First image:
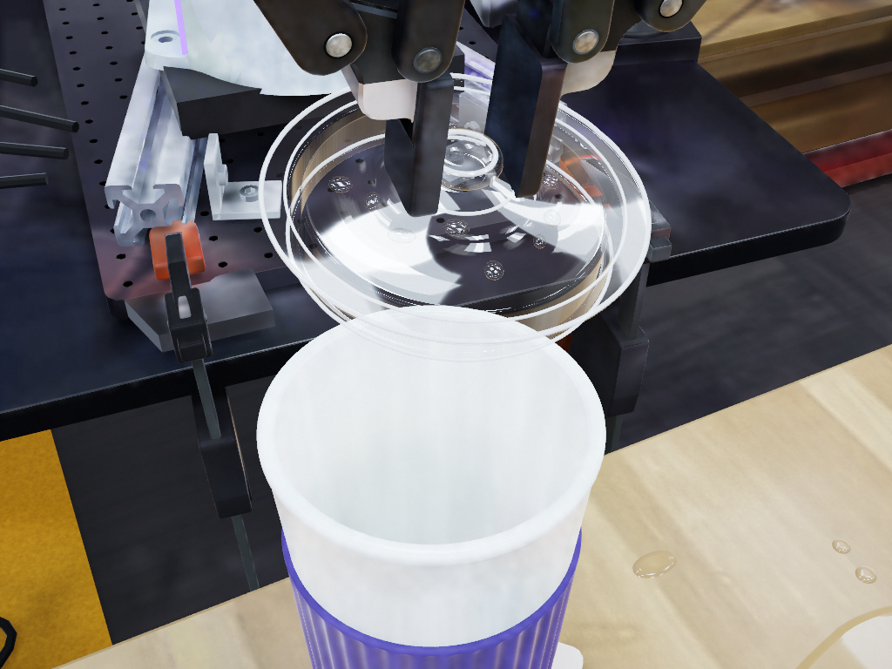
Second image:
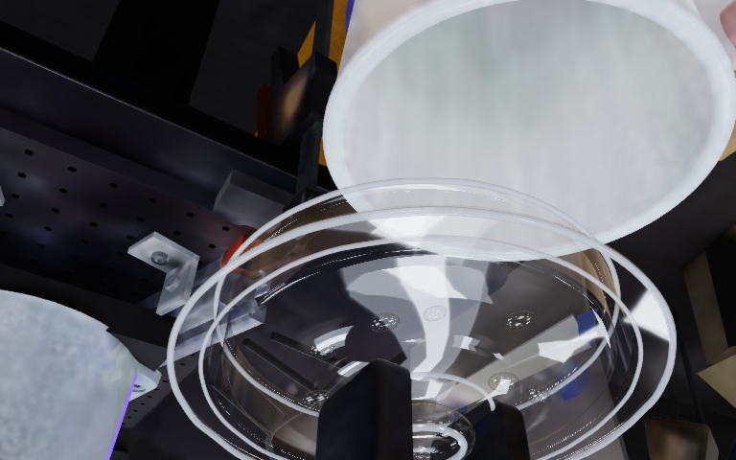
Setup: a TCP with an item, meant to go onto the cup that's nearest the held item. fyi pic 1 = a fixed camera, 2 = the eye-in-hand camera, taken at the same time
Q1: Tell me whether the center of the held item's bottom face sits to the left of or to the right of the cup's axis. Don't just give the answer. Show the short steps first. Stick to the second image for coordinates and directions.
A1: Leading end at (414, 326), cup at (519, 154)
Gap along the axis ≈ 38.8 mm
Pushed straight on, it lands at (416, 183)
Its miss has a component of 104.4 px to the left
Scale that way ≈ 4.33 px/mm
Offset = 104.4 / 4.33 = 24.1 mm
So: Left
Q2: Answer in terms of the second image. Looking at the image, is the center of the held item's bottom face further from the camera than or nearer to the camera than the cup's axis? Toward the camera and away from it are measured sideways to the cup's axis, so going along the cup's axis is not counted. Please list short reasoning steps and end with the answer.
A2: The second image: leading end at (414, 326), cup at (519, 154)
The first image: leading end at (451, 235), cup at (431, 415)
Let g be the gap along the axis, d the offset away from the second image's camera, and s the offset to the right in the second image
s ≈ -24.1 mm
In the second image it looks 32.4 mm out along the axis: 0.74 g + 0.66 d + 0.07 s = 32.4
In the first image it looks 5.0 mm across the axis (right is positive): -0.87 d - 0.49 s = 5.0
Solving: g = 39.1 mm, d = 7.8 mm
So: Further
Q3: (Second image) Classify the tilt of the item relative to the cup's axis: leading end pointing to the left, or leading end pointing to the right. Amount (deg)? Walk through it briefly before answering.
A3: Leading end at (414, 326)
20 mm back along its center line: (419, 413)
If it were straight, that would be at (413, 421)
The difference has a component of 7.8 px to the right
At about 5.32 px/mm, that's 7.8 / 5.32 = 1.5 mm
Its tail end leans asin(1.5 / 20) = 4° that way, so its leading end points to the left
So: Left, 4°
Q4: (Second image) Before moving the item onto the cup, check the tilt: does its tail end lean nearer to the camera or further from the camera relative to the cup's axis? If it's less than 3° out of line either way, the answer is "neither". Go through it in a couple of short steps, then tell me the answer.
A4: Leading end at (414, 326)
20 mm back along its center line: (419, 413)
If it were straight, that would be at (413, 421)
The difference has a component of 5.9 px nearer to the camera
At about 2.0 px/mm, that's 5.9 / 2.0 = 3.0 mm
Its tail end leans asin(3.0 / 20) = 9° that way, so its leading end points further from the camera
So: Nearer
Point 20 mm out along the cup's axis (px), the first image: (431, 358)
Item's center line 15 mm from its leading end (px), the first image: (457, 191)
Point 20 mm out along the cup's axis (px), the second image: (527, 226)
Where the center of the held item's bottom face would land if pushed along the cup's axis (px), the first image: (449, 349)
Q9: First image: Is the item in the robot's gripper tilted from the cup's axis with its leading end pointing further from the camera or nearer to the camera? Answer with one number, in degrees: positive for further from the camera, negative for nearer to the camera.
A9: 8
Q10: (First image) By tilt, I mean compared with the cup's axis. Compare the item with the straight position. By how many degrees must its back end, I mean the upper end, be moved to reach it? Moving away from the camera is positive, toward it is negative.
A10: +8°
